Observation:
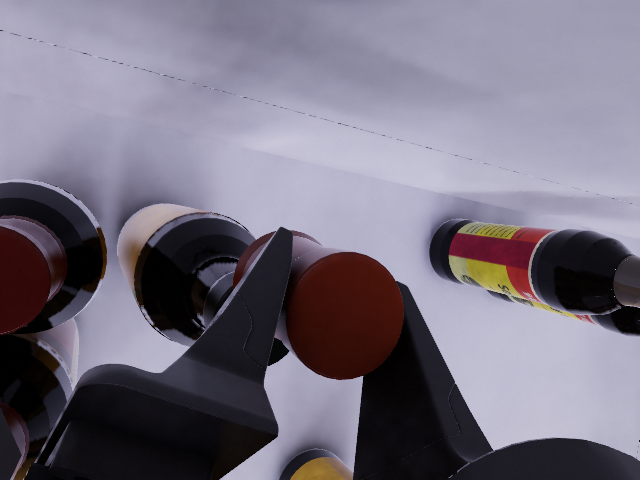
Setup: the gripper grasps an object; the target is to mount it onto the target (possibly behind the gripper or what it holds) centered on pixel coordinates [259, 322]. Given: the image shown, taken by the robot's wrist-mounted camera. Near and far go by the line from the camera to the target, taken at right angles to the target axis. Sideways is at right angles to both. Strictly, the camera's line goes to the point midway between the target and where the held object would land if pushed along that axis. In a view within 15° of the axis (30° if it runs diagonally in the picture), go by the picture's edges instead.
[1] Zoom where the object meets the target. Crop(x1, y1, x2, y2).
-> crop(140, 70, 470, 400)
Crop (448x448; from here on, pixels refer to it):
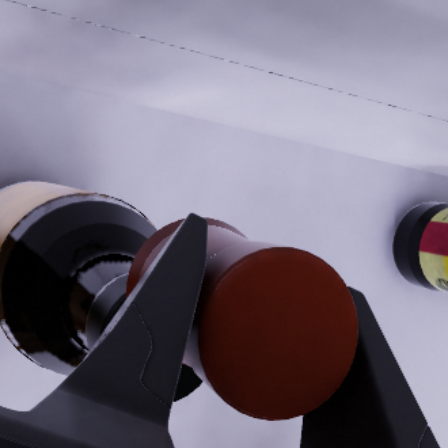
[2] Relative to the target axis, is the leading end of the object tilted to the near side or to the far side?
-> Far side
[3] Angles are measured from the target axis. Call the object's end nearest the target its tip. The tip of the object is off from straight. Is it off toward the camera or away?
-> away
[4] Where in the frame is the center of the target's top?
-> (161, 343)
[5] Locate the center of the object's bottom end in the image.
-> (199, 291)
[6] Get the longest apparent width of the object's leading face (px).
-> 148 px
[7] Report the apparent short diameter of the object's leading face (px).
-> 140 px
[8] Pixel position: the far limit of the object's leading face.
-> (258, 326)
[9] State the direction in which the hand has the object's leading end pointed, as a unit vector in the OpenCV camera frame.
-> [-0.34, -0.05, 0.94]
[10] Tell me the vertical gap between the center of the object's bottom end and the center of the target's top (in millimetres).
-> 4 mm
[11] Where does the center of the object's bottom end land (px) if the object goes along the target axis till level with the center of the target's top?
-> (194, 289)
